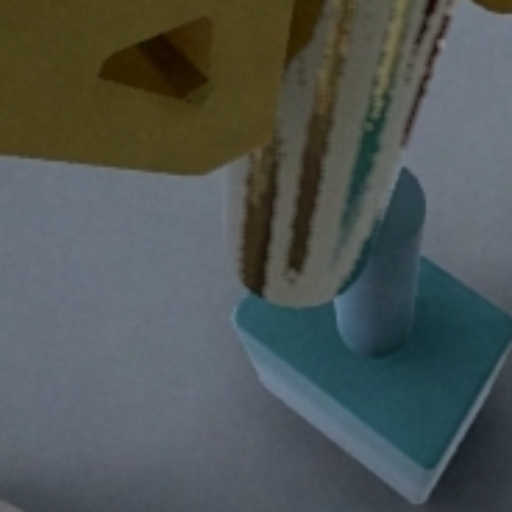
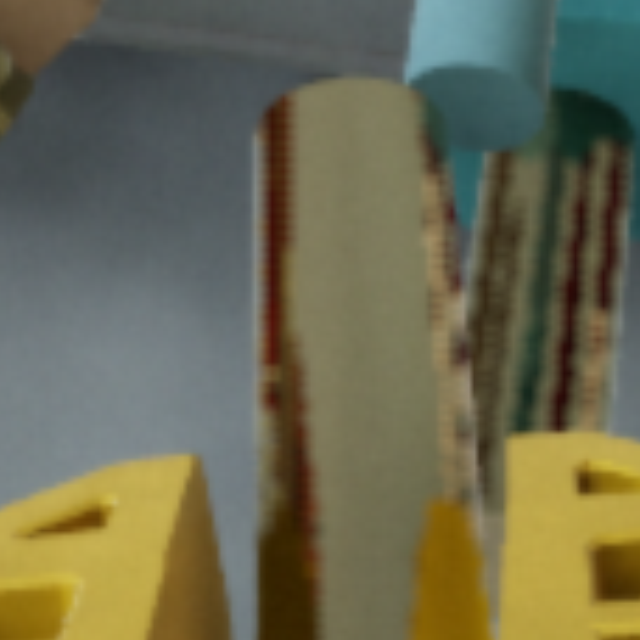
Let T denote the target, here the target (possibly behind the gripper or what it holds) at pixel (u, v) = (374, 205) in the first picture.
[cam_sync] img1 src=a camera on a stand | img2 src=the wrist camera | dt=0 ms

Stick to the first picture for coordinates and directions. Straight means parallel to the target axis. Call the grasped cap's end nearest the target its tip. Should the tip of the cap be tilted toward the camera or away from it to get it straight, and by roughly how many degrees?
Away from the camera, 5°

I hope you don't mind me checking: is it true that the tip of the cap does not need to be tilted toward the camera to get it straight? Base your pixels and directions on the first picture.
Yes

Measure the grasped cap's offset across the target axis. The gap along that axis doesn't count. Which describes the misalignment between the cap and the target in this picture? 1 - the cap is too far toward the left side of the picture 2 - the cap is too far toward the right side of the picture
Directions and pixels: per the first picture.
1

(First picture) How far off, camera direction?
3.0 mm too close to the camera.

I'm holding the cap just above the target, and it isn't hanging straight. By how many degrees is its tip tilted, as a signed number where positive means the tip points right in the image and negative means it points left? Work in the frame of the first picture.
-9°
